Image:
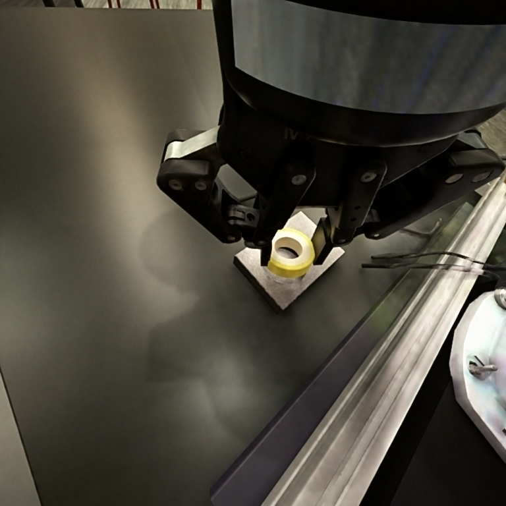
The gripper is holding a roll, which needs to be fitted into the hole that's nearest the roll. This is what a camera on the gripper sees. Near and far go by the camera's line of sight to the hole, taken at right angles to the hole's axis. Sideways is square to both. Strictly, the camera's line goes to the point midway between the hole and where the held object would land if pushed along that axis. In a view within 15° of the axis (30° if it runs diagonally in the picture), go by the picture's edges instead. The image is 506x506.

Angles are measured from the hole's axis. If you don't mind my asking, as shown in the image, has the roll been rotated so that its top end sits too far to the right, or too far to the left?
Its top end sits 8.4° too far to the left.
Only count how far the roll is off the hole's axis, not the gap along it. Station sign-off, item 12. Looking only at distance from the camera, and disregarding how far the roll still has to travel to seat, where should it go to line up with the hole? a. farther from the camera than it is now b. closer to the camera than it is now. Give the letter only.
a
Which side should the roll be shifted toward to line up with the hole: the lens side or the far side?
the far side
